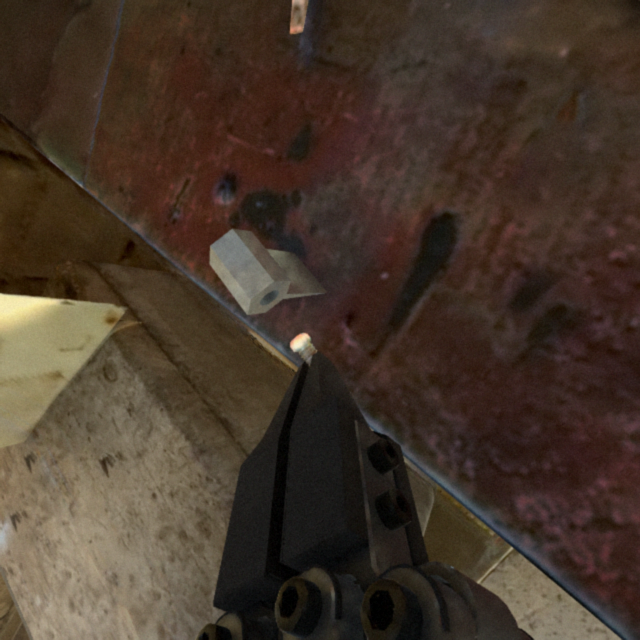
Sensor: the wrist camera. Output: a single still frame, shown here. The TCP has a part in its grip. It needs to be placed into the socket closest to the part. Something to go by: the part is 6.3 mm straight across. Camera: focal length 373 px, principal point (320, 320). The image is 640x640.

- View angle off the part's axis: 80°
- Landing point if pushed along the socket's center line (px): (265, 296)
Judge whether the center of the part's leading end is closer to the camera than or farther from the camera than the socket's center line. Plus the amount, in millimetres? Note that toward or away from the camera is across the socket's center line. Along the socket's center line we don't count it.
Closer, 2.8 mm
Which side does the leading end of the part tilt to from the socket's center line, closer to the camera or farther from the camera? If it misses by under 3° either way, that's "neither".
Closer
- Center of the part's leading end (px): (296, 337)
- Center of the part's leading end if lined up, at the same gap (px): (300, 337)
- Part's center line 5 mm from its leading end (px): (306, 350)
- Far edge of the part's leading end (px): (297, 338)
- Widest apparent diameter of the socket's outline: 22 px
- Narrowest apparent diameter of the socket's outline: 9 px
